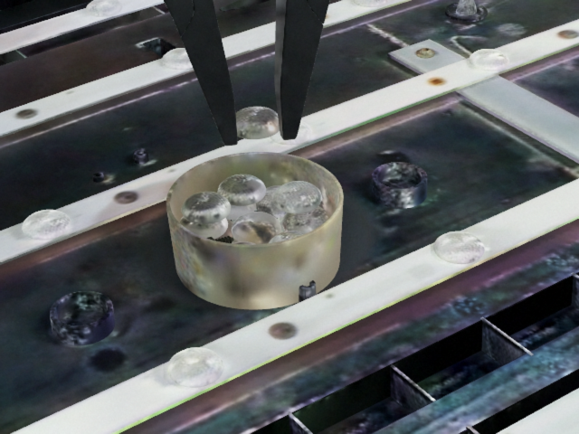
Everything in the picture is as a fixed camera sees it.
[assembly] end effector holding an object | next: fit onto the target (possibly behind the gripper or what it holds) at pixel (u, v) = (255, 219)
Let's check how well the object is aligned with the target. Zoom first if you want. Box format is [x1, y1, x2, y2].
[140, 50, 360, 270]
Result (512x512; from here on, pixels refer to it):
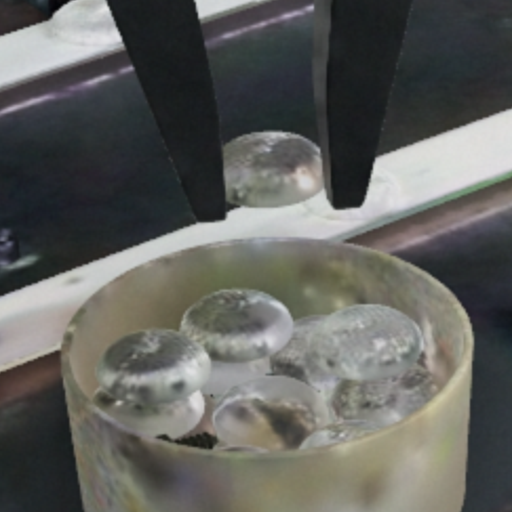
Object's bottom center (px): (269, 178)
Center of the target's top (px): (269, 394)
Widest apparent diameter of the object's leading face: 124 px
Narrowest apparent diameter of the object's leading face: 60 px
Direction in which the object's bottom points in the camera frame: [0.04, 0.83, 0.55]
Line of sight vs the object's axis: 61 degrees
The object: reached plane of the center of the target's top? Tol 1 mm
No
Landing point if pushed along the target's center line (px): (279, 408)
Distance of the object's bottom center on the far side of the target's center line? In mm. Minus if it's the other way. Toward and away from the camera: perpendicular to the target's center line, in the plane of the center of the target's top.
-3.5
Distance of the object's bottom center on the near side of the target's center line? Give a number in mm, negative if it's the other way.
3.5
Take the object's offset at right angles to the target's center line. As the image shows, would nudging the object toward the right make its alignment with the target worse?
Yes
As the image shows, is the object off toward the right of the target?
Yes
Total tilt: 1 degree
